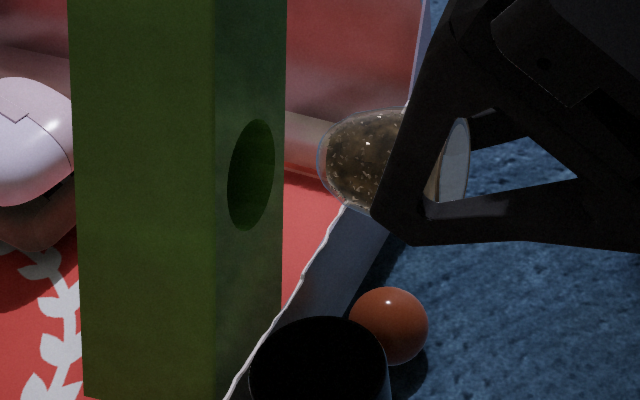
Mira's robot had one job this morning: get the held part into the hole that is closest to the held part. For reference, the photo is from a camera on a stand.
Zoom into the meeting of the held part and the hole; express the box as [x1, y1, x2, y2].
[180, 0, 570, 390]
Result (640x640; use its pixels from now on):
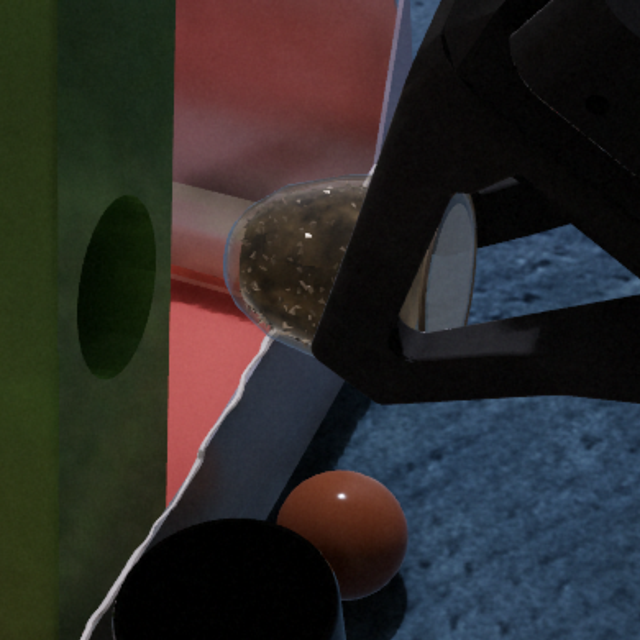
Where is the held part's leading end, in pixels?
[236, 255]
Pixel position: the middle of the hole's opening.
[118, 287]
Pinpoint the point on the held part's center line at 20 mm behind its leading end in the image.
[358, 270]
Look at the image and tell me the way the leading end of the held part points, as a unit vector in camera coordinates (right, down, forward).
[-0.93, -0.13, 0.35]
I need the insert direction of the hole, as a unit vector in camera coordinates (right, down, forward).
[-0.93, -0.14, 0.34]
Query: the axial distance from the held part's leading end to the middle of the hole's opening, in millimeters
22.7
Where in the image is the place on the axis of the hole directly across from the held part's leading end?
[246, 306]
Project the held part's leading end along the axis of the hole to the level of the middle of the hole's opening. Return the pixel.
[105, 237]
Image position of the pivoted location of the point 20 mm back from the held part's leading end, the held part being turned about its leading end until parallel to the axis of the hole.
[358, 273]
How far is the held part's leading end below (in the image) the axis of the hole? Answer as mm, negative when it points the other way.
-7.8
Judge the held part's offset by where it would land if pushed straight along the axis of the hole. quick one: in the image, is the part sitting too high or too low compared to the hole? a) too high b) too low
a
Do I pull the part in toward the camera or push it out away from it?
Push it out away from the camera, 8.1 mm.
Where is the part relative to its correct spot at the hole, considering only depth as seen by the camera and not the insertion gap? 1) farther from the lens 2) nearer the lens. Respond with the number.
2
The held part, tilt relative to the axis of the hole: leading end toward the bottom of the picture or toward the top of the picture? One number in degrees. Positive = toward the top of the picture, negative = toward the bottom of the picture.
-1.0
